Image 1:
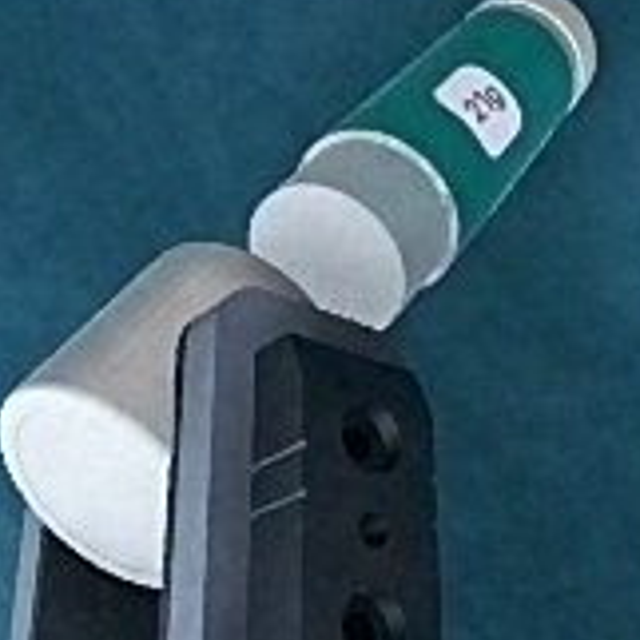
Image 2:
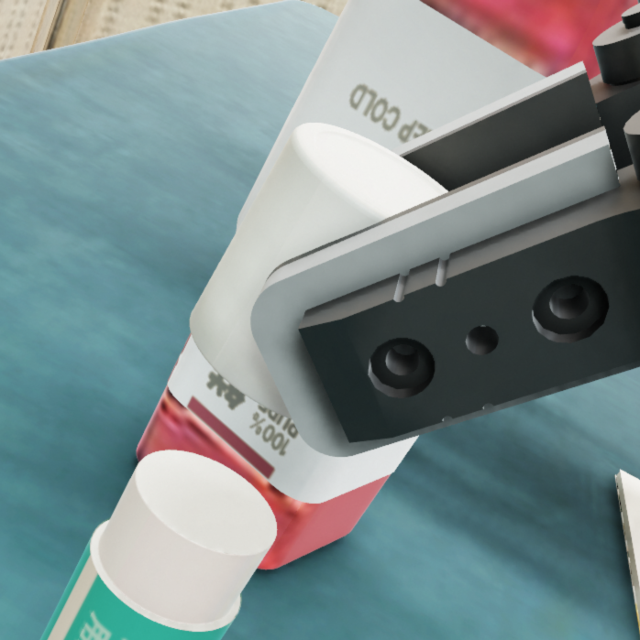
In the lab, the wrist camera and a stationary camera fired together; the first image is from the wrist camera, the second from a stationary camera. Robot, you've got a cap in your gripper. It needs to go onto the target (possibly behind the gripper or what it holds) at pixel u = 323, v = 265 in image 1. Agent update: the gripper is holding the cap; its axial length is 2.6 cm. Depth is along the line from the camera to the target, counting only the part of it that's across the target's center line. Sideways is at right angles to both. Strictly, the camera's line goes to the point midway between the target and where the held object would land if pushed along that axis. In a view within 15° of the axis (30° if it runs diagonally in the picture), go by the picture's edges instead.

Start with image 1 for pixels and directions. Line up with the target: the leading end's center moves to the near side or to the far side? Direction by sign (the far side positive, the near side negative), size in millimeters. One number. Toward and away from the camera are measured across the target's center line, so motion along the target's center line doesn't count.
+2.9
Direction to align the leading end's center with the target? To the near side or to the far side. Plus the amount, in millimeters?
Far side, 2.9 mm
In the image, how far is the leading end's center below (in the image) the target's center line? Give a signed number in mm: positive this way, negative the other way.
-0.6
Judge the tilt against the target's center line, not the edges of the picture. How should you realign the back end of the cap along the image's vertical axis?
Tilt it up
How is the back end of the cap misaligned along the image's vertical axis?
Tilted down
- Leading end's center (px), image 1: (239, 340)
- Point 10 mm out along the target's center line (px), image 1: (283, 305)
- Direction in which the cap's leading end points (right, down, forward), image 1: [0.50, -0.44, 0.75]
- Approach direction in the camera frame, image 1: [0.53, -0.38, 0.76]
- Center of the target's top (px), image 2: (207, 499)
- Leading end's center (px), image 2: (275, 362)
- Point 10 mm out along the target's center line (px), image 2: (239, 443)
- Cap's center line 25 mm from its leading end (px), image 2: (386, 189)
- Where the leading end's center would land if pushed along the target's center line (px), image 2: (205, 486)
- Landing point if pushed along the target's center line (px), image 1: (332, 249)
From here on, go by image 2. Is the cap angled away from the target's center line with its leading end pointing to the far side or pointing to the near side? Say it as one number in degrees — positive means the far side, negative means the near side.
+1
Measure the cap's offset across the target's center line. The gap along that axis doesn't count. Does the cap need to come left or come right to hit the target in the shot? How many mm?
Right, 1.2 mm
